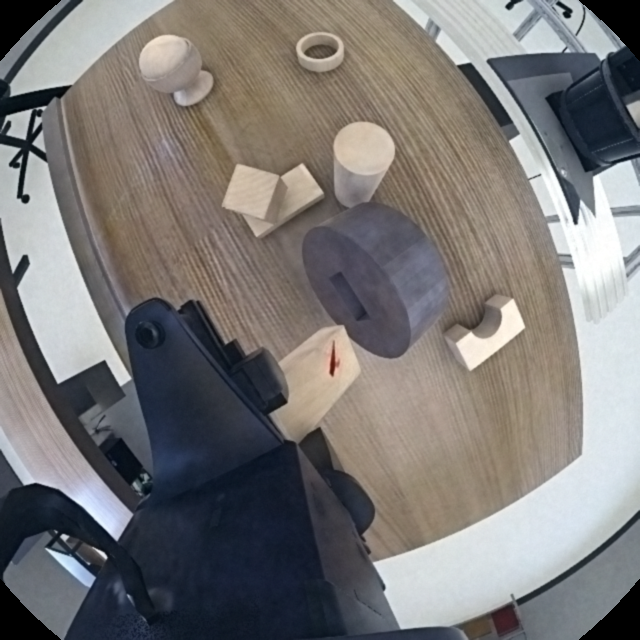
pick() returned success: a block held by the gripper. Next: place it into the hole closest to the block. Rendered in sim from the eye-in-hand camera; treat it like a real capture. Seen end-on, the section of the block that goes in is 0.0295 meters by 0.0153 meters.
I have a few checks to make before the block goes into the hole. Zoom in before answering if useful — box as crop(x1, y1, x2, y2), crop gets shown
crop(220, 240, 440, 460)
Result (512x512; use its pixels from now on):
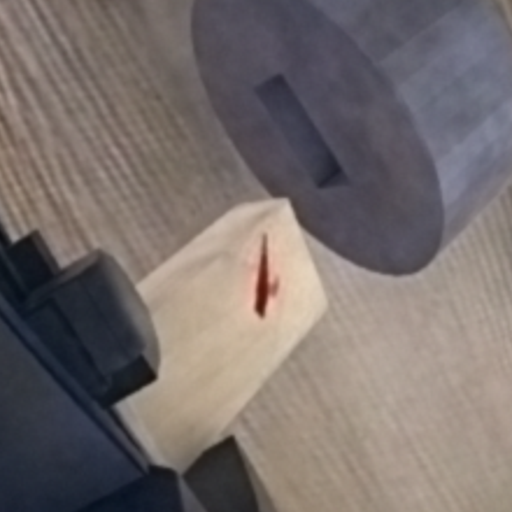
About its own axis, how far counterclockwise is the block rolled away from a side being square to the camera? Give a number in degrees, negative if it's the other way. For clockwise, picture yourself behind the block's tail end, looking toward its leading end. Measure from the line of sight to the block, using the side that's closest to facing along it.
-31
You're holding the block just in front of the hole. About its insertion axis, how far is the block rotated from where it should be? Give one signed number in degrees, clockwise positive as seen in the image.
+12°
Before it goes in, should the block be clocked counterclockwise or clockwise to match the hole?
counterclockwise
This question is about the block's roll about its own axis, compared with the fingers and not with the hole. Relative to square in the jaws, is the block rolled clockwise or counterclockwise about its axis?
Clockwise
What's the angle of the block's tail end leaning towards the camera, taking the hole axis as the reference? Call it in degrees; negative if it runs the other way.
27
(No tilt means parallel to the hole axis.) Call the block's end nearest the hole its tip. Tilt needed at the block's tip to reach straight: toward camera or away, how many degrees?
Toward, 27°
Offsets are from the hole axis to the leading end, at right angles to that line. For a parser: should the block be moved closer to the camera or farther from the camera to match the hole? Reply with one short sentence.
It should be moved farther from the camera.
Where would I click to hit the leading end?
[284, 254]
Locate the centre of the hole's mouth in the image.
[300, 134]
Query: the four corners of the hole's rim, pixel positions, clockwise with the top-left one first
[252, 87], [280, 72], [352, 184], [318, 189]
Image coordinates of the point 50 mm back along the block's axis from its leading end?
[150, 386]
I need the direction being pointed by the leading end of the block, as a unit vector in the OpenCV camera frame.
[0.55, -0.43, 0.71]
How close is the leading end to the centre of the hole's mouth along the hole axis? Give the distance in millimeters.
23.6 mm
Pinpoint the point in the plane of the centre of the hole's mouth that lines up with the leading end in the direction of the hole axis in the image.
[354, 197]
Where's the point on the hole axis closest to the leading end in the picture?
[229, 186]
